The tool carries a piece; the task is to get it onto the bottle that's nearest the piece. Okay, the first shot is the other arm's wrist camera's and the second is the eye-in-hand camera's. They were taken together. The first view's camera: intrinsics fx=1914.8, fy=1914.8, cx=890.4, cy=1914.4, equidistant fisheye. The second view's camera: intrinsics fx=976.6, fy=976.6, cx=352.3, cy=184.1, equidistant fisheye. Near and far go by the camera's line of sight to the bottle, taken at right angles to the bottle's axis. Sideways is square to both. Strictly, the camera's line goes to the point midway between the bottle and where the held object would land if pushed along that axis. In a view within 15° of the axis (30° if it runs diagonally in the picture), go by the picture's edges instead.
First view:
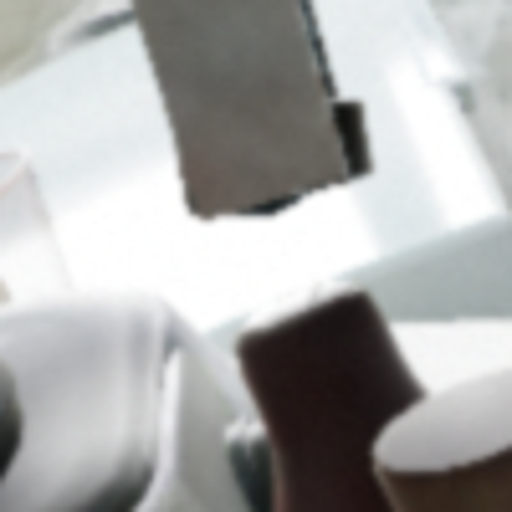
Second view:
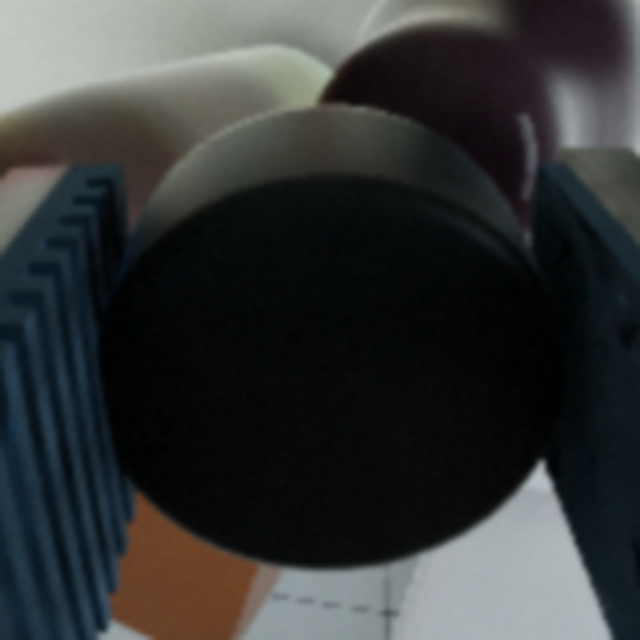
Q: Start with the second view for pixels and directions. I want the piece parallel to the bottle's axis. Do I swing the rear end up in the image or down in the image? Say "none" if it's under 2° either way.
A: Up
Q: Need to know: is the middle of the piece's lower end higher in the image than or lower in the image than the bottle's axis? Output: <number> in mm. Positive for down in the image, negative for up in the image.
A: 6
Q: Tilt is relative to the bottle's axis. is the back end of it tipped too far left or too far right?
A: right
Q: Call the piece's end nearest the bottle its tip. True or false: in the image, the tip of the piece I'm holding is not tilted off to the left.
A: False
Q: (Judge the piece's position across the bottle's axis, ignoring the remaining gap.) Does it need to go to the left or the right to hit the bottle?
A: right
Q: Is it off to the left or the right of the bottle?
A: left
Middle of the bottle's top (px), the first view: (294, 307)
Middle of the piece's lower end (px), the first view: (281, 194)
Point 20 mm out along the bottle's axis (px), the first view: (251, 219)
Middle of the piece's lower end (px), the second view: (326, 295)
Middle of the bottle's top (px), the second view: (420, 162)
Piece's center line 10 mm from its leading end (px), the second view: (330, 366)
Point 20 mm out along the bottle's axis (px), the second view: (365, 208)
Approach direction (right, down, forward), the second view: [0.28, -0.20, 0.94]
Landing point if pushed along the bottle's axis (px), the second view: (397, 224)
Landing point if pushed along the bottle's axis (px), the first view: (329, 297)
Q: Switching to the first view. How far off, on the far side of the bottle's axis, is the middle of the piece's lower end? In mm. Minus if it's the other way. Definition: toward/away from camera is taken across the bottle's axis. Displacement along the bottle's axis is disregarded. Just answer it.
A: -3
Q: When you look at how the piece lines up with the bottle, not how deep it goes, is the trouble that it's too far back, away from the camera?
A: No
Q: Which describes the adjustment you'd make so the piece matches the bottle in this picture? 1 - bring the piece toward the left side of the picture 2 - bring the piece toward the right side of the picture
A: 1
